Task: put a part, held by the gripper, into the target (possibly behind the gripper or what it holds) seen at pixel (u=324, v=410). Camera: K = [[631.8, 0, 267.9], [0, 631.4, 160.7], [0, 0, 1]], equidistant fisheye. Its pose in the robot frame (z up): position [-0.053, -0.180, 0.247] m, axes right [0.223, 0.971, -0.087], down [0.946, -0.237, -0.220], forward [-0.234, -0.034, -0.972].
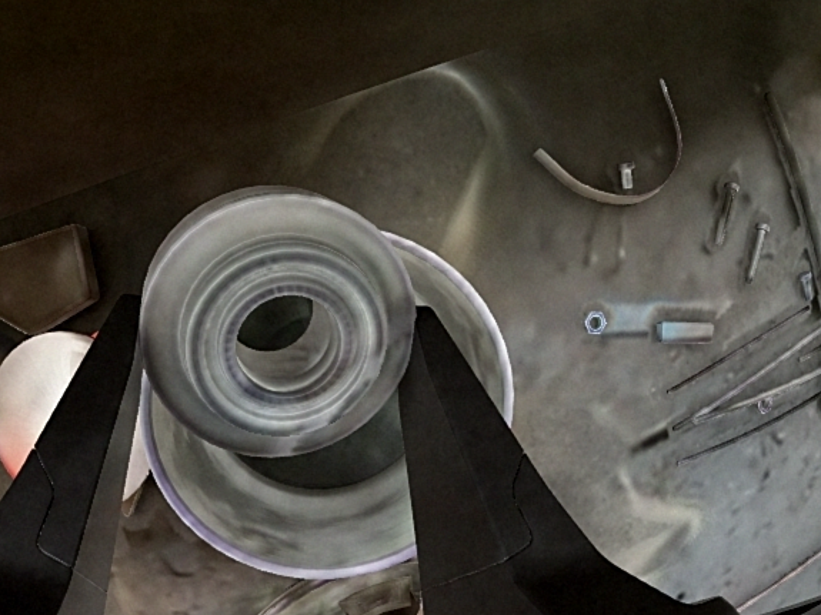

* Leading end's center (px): (269, 310)
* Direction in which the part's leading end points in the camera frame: [-0.14, -0.05, 0.99]
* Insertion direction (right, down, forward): [0.09, 0.22, 0.97]
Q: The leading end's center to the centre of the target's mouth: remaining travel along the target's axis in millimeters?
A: Hard to tell when looking along the axis: roughly 11 to 27 mm. A side view would settle it.
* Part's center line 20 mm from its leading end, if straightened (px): (258, 311)
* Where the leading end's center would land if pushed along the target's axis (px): (276, 309)
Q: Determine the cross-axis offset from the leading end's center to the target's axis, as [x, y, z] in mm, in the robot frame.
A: [25.4, 5.2, 0.0]
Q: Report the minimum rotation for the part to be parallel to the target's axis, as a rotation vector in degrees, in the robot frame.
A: [9, -18, 0]
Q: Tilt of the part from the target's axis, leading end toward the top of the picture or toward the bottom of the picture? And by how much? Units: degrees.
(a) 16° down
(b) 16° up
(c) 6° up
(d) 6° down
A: b
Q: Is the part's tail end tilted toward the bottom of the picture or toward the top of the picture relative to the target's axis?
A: Down
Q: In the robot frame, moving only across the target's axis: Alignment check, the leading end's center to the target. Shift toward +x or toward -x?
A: +x
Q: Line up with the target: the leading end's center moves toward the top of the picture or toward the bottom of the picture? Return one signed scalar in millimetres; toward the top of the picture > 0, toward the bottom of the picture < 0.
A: -23.6
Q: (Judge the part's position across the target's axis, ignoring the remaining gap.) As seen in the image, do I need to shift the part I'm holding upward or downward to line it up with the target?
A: downward
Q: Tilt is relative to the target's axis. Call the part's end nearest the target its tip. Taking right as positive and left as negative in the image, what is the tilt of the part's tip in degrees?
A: -13°
